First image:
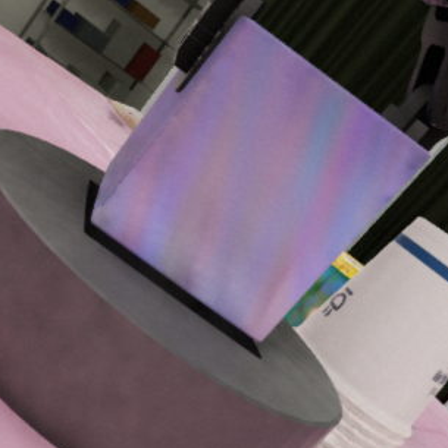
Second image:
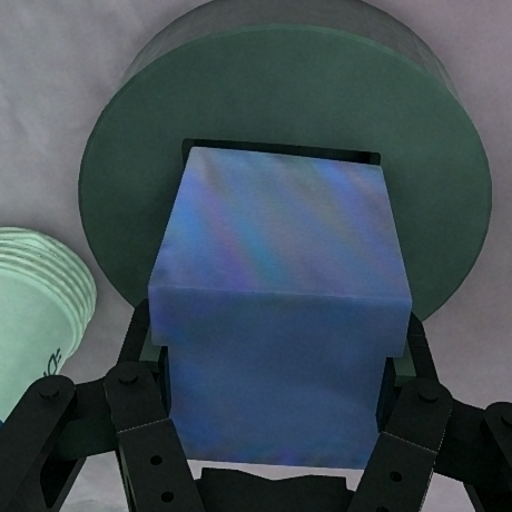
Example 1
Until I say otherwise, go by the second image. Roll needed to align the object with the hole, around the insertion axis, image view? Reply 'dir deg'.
ccw 2
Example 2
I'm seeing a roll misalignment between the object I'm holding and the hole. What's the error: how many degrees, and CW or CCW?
2° CW
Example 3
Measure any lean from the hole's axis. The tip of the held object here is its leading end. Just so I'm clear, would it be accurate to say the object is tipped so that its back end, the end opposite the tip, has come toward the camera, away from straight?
Yes
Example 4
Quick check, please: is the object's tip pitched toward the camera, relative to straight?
No
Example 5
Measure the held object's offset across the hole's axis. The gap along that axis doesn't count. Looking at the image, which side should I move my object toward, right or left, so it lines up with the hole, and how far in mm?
Left, 0.8 mm
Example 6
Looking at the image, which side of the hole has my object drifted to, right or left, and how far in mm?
Right, 0.8 mm
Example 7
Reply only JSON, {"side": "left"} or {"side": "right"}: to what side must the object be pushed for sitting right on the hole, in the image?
{"side": "left"}
